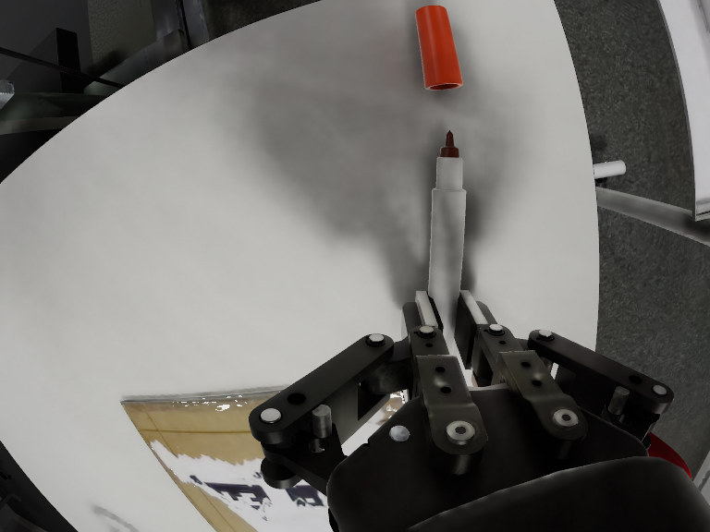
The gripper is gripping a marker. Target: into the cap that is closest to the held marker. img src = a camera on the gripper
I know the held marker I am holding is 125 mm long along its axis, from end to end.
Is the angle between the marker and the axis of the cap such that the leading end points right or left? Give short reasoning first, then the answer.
Leading end at (449, 130)
50 mm back along its center line: (447, 242)
If it were straight, that would be at (460, 241)
The difference has a component of 13.0 px left
At about 2.19 px/mm, that's 13.0 / 2.19 = 5.9 mm
Its back end leans asin(5.9 / 50) = 7° that way, so its leading end points right
Final answer: right
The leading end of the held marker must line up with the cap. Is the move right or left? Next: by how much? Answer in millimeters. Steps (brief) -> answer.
Leading end at (449, 130), cap at (444, 86)
Gap along the axis ≈ 18.9 mm
Pushed straight in, it lands at (443, 87)
Its miss has a component of 0.6 px left
Scale that way ≈ 2.33 px/mm
Offset = 0.6 / 2.33 = 0.3 mm
Final answer: 0.3 mm right
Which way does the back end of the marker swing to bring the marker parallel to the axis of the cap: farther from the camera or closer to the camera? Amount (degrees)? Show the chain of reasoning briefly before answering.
If it were straight, the marker would be seen about 87° from end-on
It's seen about 85° from end-on
Its back end leans 87 - 85 = 2° closer to the camera, so its leading end points farther from the camera
Final answer: 2° farther
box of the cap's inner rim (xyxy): [430, 84, 458, 89]
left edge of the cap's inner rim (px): (430, 88)
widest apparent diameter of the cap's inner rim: 28 px
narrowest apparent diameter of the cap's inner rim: 5 px
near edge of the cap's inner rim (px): (443, 84)
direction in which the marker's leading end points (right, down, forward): [-0.02, -0.95, -0.30]
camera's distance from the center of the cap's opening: 15.6 cm
